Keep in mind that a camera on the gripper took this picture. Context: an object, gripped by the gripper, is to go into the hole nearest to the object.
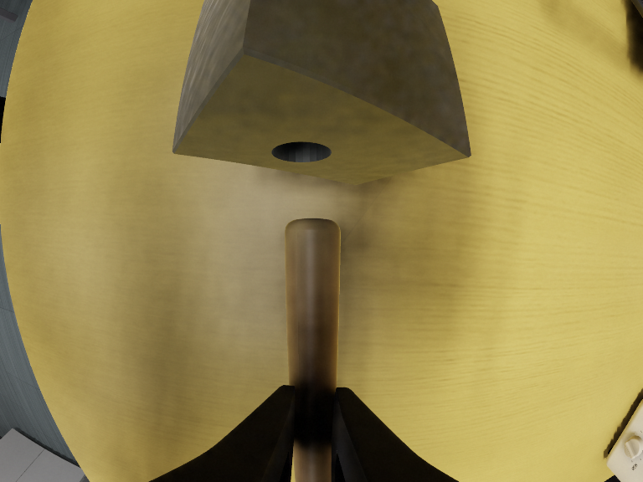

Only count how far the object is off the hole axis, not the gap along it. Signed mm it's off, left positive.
-2.4 mm
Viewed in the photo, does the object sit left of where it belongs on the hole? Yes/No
No
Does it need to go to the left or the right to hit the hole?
left
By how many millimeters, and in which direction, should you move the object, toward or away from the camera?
4.2 mm toward the camera
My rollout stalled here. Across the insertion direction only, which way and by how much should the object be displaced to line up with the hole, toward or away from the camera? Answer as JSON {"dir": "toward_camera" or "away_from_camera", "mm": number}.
{"dir": "toward_camera", "mm": 4.2}
